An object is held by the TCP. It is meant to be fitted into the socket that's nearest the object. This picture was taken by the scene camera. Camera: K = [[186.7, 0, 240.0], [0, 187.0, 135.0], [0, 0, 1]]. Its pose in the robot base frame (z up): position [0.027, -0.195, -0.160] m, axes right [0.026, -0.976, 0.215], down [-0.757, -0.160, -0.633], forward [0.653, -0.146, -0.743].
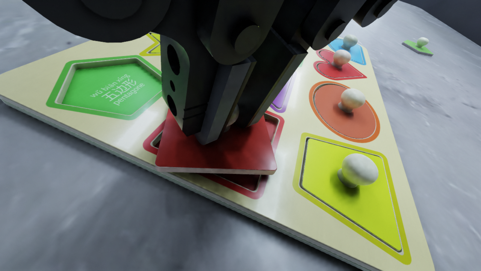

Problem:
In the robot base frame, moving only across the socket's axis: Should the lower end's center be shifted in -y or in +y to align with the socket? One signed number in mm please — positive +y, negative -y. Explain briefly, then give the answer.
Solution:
Move right ≈ 2.7 mm, along [-0.06, -1.00, 0.00]
Move away from the camera ≈ 2.8 mm, along [1.00, -0.06, 0.00]
y: 2.7 × -1.0 + 2.8 × -0.06 = -2.9 mm
Answer: -2.9
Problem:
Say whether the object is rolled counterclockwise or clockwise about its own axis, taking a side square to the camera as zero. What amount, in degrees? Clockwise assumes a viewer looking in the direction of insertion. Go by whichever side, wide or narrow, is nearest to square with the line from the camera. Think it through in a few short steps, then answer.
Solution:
Across its lower end, its midline runs from [165, 125] to [265, 133]
Square to the camera, that would run from [167, 120] to [266, 138]
So it's rolled about 8° counterclockwise
Answer: 8 degrees counterclockwise
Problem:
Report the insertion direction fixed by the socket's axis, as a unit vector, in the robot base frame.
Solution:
[0.00, 0.00, -1.00]
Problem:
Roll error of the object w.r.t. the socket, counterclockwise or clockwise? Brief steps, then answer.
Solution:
Across its lower end, its midline runs from [165, 125] to [265, 133]
Matched to the socket, that would run from [174, 111] to [264, 149]
So it's rolled about 25° counterclockwise
Answer: Counterclockwise
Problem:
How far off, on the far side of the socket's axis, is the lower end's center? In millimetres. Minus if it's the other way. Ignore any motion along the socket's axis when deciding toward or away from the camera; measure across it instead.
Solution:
-2.8
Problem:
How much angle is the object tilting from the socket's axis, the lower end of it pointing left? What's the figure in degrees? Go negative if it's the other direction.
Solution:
0
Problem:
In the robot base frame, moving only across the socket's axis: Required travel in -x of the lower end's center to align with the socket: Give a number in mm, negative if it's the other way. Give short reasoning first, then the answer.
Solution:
Move right ≈ 2.7 mm, along [-0.06, -1.00, 0.00]
Move away from the camera ≈ 2.8 mm, along [1.00, -0.06, 0.00]
x: 2.7 × -0.06 + 2.8 × 1.0 = 2.6 mm
Answer: -2.6
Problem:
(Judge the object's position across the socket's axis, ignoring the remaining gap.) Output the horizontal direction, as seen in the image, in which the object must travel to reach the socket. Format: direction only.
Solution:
right
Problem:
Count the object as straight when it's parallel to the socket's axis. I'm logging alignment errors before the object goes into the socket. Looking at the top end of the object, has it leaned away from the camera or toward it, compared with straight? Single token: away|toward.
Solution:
away
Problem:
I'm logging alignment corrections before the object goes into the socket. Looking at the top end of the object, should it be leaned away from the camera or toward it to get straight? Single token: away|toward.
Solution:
toward
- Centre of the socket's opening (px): [224, 130]
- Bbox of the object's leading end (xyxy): [154, 94, 275, 175]
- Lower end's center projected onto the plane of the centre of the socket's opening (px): [217, 133]
